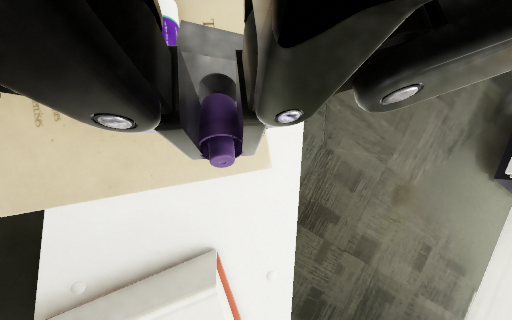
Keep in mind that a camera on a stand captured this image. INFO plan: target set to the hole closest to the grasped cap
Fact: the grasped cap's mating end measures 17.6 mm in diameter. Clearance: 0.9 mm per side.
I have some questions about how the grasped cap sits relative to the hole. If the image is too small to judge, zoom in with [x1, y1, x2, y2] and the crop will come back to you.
[180, 30, 330, 180]
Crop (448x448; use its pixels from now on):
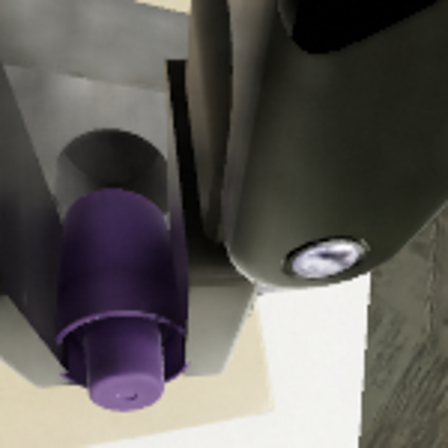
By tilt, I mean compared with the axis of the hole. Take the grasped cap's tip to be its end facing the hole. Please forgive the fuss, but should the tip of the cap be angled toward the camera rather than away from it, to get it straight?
No
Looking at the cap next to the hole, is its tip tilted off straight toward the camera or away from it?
Its tip is tilted off toward the camera.
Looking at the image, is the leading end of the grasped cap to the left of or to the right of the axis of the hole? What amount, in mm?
0 mm
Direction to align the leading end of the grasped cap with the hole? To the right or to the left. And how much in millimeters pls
0 mm
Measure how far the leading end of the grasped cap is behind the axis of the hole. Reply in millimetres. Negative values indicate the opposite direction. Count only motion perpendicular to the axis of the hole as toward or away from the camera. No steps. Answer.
0
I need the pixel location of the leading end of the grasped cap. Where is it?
(116, 233)
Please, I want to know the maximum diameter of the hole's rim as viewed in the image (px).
123
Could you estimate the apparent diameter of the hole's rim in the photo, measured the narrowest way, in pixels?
107
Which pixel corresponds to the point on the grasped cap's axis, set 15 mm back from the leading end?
(121, 308)
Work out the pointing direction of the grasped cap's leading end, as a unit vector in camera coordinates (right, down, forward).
[-0.16, -0.86, 0.49]
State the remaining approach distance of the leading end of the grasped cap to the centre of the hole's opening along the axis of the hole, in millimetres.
11 mm
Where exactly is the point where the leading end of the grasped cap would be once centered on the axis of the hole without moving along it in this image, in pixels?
(119, 231)
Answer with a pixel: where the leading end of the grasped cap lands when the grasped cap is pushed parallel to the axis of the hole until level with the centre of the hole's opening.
(113, 190)
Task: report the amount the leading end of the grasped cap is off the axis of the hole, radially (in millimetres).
0
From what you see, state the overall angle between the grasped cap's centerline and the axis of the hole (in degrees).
3
